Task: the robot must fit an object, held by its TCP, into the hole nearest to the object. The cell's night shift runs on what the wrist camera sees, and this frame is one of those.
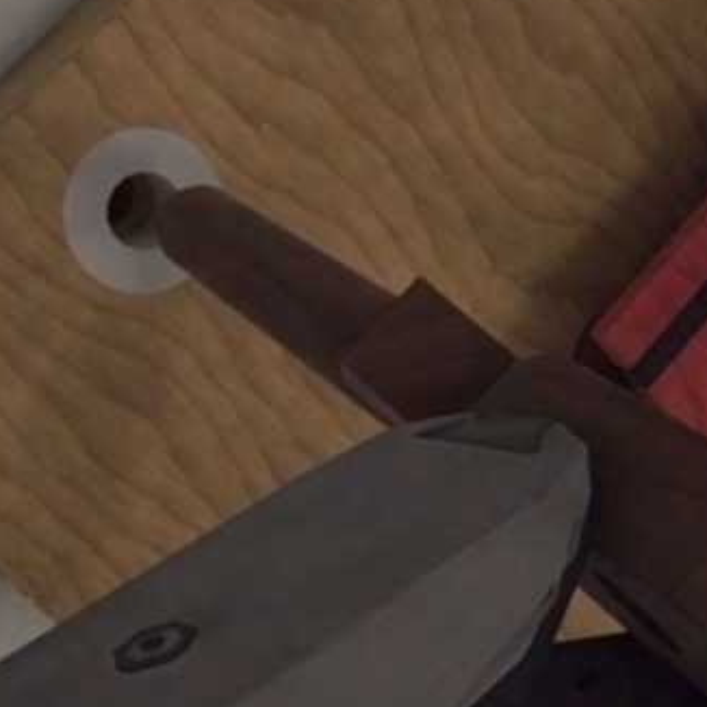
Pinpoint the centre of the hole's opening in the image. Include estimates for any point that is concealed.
x=144, y=211
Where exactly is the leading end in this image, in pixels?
x=189, y=220
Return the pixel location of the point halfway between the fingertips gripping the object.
x=641, y=506
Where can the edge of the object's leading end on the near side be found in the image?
x=155, y=209
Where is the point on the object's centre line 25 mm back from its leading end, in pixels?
x=259, y=268
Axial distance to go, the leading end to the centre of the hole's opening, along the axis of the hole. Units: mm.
28.0 mm
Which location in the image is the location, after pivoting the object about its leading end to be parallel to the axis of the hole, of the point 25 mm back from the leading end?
x=261, y=246
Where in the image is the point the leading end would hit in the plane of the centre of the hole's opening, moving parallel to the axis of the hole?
x=124, y=198
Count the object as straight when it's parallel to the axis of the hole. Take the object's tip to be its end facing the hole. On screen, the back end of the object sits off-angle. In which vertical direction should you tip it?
Up
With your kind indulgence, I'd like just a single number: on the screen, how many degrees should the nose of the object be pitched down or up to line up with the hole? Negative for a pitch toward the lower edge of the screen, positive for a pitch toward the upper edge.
-6°
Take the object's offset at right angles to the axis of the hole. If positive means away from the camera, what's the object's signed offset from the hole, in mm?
-3.5 mm
